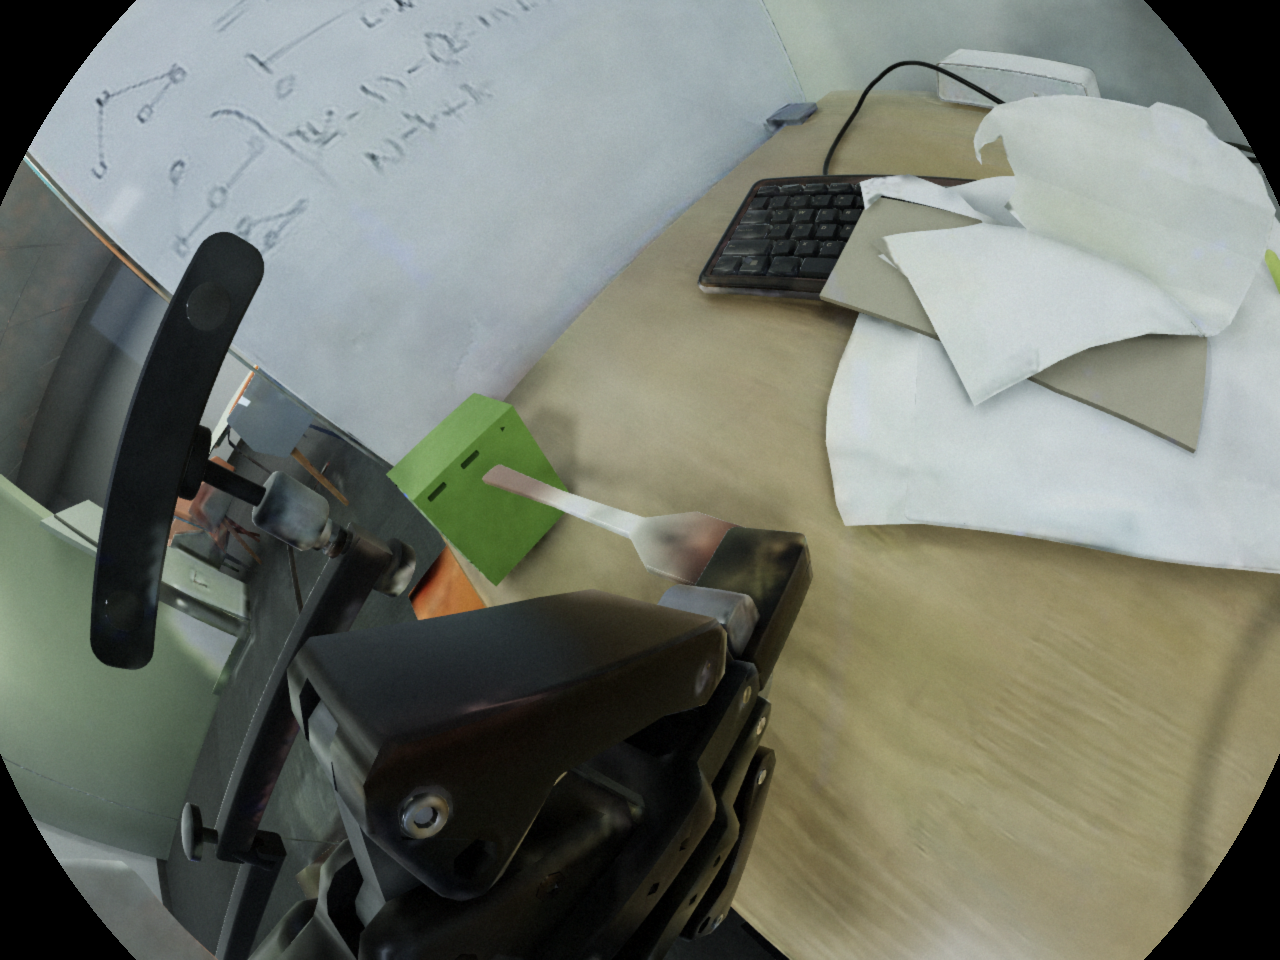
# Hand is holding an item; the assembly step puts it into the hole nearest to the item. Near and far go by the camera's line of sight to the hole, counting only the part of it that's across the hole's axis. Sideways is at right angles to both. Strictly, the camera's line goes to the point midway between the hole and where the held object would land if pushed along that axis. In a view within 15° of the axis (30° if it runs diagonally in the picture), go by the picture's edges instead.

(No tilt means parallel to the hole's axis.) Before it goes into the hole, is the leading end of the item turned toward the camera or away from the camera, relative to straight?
away

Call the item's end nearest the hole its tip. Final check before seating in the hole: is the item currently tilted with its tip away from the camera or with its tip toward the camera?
It is tilted with its tip 6° away from the camera.

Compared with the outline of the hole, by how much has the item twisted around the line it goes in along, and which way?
Clockwise, 5°.

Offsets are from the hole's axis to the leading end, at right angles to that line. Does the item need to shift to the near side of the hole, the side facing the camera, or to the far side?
far

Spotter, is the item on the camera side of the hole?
Yes

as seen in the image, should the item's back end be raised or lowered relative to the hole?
it should be lowered.

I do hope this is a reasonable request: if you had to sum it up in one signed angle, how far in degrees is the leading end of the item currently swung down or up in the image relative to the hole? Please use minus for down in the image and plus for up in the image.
-4°

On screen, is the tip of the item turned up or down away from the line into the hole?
down
